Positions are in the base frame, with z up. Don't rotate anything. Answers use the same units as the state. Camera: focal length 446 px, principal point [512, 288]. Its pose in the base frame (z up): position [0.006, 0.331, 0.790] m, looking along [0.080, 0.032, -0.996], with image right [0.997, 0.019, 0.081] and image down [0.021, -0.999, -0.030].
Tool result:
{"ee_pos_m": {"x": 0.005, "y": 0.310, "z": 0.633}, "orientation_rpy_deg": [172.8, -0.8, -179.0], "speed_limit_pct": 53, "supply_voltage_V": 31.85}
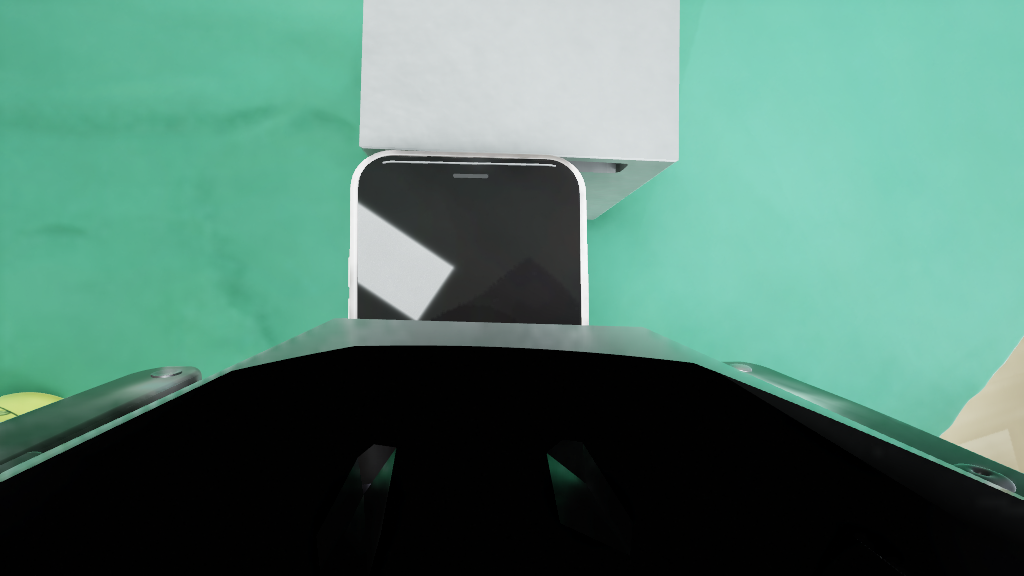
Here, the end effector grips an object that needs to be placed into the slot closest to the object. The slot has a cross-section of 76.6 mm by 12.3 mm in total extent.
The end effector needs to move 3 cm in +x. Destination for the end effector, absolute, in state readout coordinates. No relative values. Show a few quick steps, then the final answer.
Now at {"x": 0.005, "y": 0.310, "z": 0.633}
Move by {"x": 0.030, "y": 0.000, "z": 0.000}
x: 0.005 + 0.030 = 0.035
y: 0.310 + 0.000 = 0.310
z: 0.633 + 0.000 = 0.633
Answer: {"x": 0.035, "y": 0.310, "z": 0.633}
